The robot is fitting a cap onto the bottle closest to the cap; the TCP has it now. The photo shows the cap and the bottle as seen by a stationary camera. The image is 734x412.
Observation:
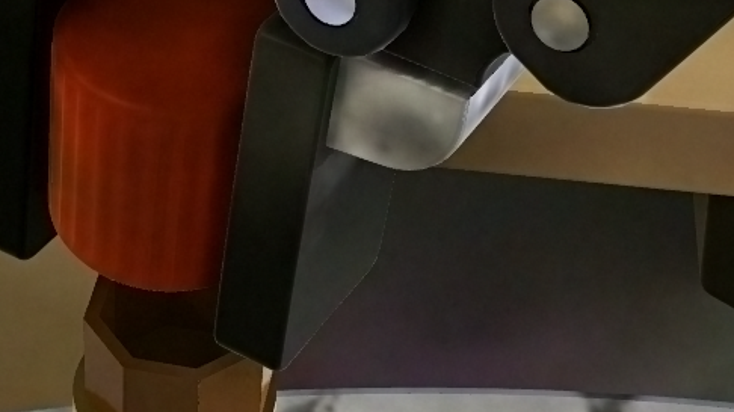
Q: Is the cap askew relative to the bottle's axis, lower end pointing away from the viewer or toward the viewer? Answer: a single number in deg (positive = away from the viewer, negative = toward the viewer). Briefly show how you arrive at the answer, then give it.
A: If it were straight, the cap would be seen about 45° from end-on
It's seen about 43° from end-on
Its top leans 45 - 43 = 2° toward the viewer, so its lower end points away from the viewer
Final answer: +2
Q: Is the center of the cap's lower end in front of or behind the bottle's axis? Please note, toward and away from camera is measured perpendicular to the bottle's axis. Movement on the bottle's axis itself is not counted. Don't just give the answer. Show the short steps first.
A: Lower end at (168, 199), bottle at (181, 305)
Gap along the axis ≈ 9.5 mm
Pushed straight on, it lands at (166, 267)
Its miss has a component of 37.9 px away from the viewer
Scale that way ≈ 7.54 px/mm
Offset = 37.9 / 7.54 = 5.0 mm
Final answer: Behind
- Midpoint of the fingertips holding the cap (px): (171, 249)
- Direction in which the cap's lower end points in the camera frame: [-0.08, 0.69, 0.72]
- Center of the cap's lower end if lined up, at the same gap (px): (183, 237)
